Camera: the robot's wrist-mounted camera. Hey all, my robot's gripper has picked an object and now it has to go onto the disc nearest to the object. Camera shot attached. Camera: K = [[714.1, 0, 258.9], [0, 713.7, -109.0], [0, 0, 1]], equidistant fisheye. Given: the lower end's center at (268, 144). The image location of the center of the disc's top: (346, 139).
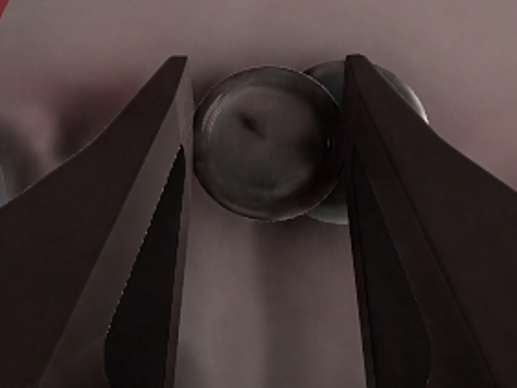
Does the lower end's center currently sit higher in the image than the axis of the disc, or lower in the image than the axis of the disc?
lower

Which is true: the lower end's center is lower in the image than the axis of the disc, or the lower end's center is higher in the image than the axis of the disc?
lower

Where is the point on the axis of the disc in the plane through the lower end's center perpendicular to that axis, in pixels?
(346, 136)

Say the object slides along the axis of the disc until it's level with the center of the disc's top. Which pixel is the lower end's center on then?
(269, 147)
